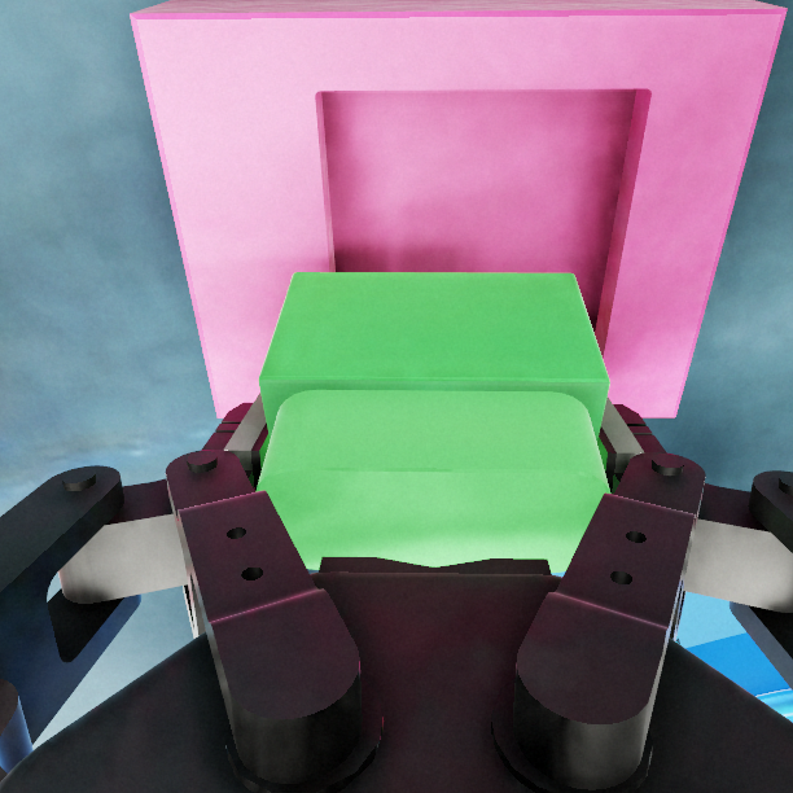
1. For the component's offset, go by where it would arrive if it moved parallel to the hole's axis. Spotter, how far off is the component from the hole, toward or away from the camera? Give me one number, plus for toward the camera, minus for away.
-31.7 mm

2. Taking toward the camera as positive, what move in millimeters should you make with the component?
31.7 mm

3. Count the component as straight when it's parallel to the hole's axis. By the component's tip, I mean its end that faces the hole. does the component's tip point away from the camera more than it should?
no

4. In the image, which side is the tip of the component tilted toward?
Right

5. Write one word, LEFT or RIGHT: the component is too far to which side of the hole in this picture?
LEFT
